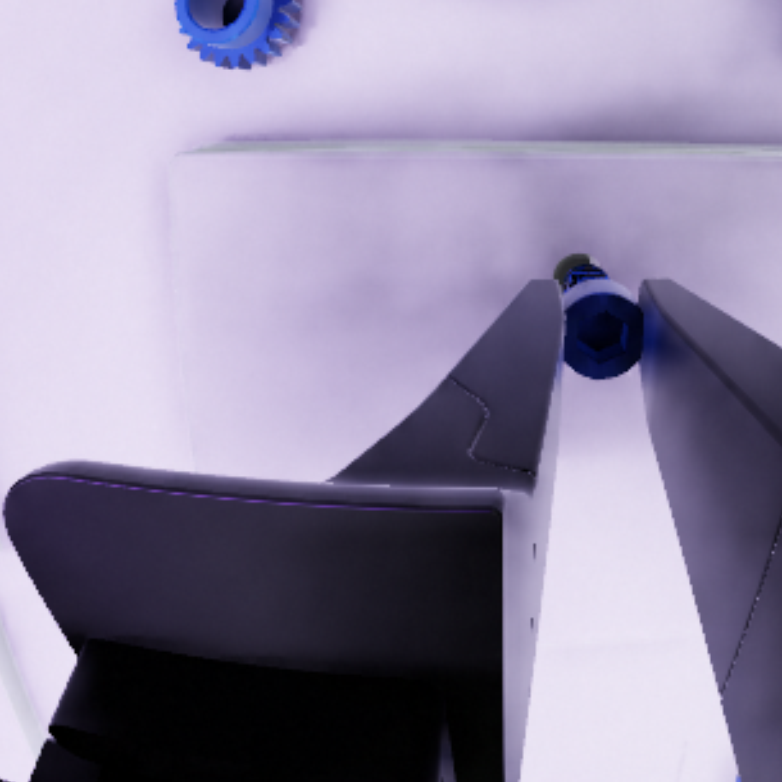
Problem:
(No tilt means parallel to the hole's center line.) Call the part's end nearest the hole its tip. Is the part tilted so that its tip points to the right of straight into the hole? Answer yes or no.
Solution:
yes
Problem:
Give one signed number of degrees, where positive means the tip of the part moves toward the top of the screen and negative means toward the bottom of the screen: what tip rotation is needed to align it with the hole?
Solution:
-1.7
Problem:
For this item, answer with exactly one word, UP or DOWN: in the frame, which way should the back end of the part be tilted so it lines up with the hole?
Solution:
UP
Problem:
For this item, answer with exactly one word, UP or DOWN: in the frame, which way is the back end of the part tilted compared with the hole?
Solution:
DOWN
